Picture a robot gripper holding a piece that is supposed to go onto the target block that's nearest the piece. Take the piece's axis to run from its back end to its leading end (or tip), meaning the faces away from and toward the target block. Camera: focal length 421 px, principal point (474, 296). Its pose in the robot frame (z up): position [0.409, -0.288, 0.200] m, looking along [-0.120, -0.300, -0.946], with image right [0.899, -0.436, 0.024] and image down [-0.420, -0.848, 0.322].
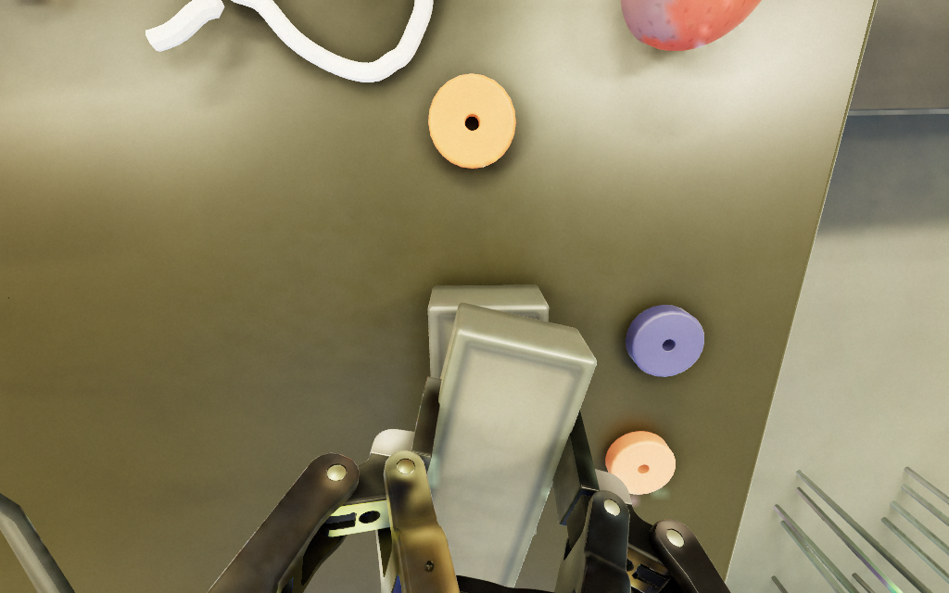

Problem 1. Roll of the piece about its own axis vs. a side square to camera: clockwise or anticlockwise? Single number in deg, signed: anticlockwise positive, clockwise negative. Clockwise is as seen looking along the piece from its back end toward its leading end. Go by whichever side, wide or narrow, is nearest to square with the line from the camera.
-16
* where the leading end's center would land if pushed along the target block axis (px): (481, 435)
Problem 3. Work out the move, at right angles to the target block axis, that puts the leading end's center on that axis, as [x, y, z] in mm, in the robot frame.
[2.9, -0.5, 0.0]
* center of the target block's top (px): (487, 434)
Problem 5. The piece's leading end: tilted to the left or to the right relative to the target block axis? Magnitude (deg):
right, 1°
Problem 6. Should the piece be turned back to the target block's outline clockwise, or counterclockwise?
counterclockwise
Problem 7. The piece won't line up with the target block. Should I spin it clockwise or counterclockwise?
Spin it 14° counterclockwise.
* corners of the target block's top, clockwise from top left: (426, 306), (550, 304), (537, 537), (437, 539)
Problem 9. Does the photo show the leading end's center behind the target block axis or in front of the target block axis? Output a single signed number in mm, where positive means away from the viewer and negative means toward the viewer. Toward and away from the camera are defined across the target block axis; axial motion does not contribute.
0.6
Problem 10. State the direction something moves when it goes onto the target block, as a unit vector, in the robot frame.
[0.00, 0.00, -1.00]
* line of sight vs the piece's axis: 37°
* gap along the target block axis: 3.4 mm
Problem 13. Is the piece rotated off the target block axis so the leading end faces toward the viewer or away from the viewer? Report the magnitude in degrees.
away, 1°
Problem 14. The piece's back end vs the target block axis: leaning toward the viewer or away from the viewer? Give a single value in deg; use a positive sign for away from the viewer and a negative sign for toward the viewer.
-1
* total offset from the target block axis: 3.0 mm
